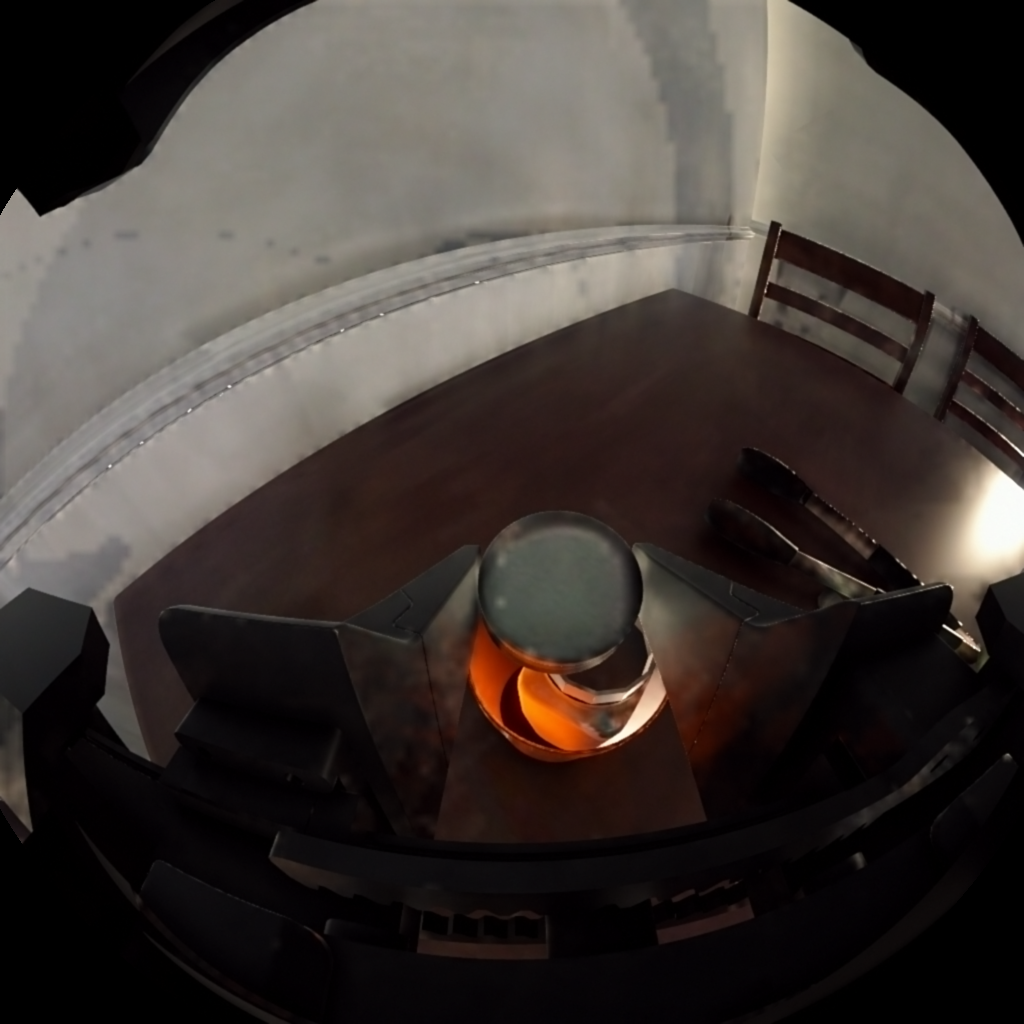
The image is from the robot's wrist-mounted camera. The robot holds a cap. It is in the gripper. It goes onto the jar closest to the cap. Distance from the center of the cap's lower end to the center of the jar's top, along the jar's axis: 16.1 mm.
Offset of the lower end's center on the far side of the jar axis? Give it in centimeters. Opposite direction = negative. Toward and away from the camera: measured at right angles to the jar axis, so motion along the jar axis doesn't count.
0.05

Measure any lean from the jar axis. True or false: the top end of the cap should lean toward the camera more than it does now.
False
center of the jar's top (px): (603, 639)
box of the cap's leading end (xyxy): [479, 532, 632, 675]
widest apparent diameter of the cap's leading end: 153 px
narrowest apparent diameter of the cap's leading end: 141 px
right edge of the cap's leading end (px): (631, 619)
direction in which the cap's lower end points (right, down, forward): [0.00, 0.56, 0.83]
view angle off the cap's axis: 22°
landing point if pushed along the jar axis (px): (553, 625)
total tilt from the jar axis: 8°
